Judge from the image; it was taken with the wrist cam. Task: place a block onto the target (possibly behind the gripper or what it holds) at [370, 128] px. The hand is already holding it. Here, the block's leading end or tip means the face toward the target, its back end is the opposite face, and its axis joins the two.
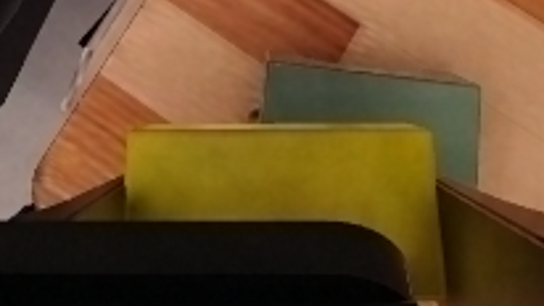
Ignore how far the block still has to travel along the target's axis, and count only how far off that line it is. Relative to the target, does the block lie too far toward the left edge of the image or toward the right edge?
It lies too far toward the left edge.
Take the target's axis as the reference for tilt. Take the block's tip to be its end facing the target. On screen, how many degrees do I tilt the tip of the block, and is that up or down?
9°, up
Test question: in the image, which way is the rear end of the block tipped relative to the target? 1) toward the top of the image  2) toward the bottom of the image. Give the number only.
1
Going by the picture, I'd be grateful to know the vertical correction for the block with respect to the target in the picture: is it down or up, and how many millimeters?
Up, 6.5 mm
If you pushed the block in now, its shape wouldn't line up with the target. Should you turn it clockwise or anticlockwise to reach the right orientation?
Turn it clockwise.
